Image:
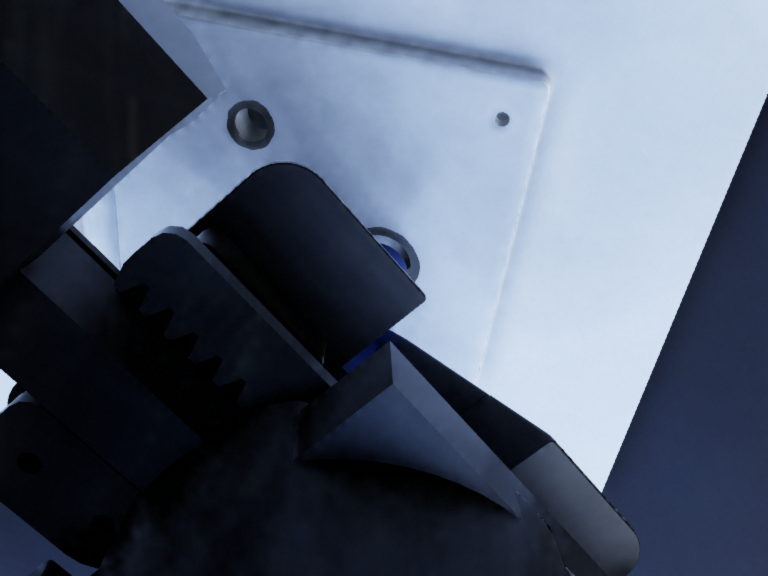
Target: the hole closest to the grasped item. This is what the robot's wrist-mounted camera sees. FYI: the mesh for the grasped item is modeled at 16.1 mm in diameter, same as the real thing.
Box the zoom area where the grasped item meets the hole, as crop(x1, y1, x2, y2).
crop(310, 200, 440, 330)
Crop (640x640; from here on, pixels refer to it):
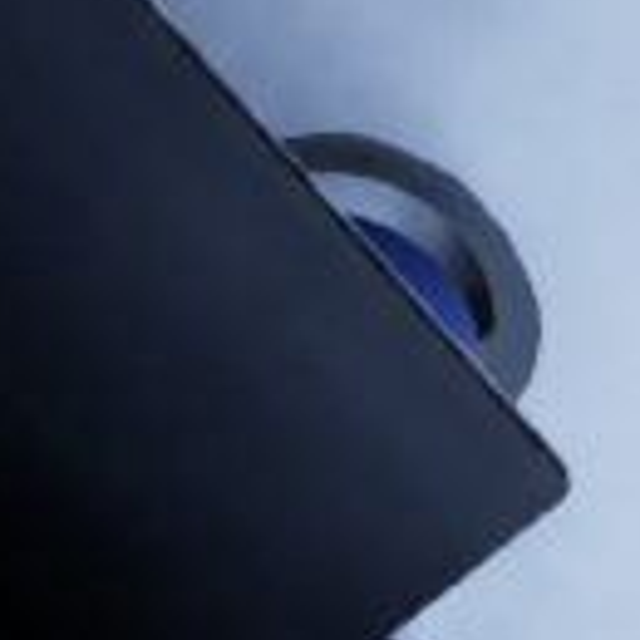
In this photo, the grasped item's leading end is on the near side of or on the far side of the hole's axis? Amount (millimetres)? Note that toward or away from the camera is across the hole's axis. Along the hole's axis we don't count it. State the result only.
Near side, 0.5 mm
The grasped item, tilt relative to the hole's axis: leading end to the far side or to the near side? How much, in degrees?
Near side, 3 degrees
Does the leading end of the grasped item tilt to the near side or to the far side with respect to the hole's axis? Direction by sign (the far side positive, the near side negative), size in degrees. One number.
-3
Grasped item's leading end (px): (337, 335)
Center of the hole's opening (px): (341, 311)
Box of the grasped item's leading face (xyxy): [195, 205, 481, 459]
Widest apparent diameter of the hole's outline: 311 px
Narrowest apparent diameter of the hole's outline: 264 px
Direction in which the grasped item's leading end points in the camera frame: [0.25, -0.53, 0.81]
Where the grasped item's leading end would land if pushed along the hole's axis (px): (349, 306)
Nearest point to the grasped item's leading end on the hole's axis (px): (329, 341)
